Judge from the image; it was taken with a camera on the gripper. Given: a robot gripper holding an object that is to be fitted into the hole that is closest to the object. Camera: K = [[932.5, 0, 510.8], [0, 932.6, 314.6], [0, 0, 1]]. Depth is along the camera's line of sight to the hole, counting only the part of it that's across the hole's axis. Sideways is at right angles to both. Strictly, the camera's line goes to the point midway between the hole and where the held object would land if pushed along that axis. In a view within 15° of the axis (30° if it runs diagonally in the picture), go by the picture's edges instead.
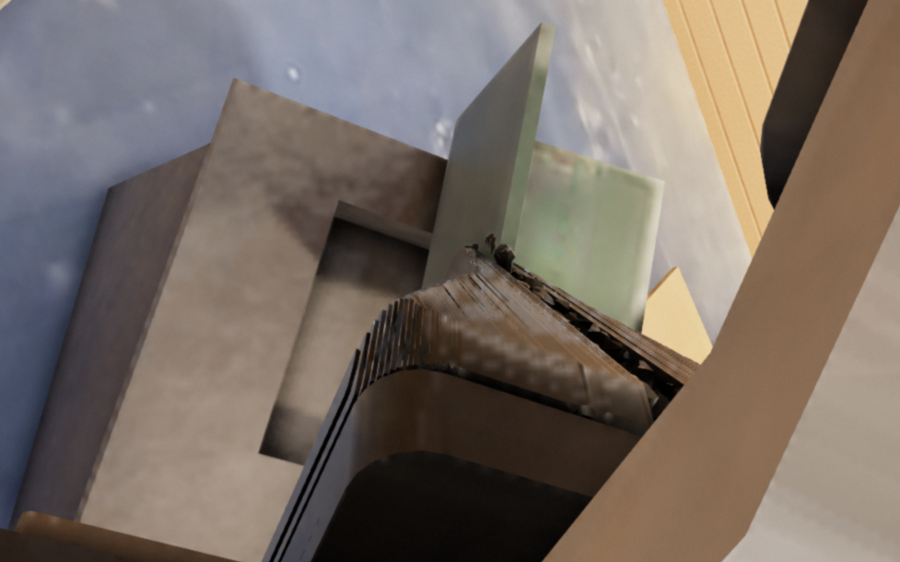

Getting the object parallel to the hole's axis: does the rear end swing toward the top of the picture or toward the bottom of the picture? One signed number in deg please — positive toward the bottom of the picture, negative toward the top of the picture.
-1
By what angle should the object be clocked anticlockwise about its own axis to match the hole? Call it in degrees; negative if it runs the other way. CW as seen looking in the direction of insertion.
-5
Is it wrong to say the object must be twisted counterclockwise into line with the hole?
Yes
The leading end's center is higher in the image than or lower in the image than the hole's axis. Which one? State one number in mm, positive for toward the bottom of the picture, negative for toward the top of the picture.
-5.7
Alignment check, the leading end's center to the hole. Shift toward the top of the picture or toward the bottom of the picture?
Down
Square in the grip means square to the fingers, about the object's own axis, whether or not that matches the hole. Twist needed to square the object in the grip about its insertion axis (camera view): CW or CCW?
CW
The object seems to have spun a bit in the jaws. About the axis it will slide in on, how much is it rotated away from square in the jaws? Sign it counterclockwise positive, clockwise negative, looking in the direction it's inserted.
5°
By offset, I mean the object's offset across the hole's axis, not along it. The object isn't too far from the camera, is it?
Yes, it is.
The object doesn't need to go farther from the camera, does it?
No, it doesn't.
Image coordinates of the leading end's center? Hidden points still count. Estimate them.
(541, 265)
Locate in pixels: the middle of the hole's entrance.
(420, 360)
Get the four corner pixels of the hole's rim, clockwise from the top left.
(338, 200), (561, 279), (500, 519), (258, 453)
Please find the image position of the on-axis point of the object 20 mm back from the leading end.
(585, 243)
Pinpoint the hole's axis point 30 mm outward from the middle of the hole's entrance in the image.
(470, 339)
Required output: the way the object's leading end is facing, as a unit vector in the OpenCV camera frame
[-0.34, 0.13, 0.93]
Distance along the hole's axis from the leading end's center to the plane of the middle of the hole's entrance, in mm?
1.4 mm
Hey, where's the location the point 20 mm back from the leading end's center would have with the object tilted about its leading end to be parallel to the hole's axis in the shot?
(585, 241)
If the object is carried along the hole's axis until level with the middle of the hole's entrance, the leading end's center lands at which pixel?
(538, 266)
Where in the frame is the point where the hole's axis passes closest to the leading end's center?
(422, 359)
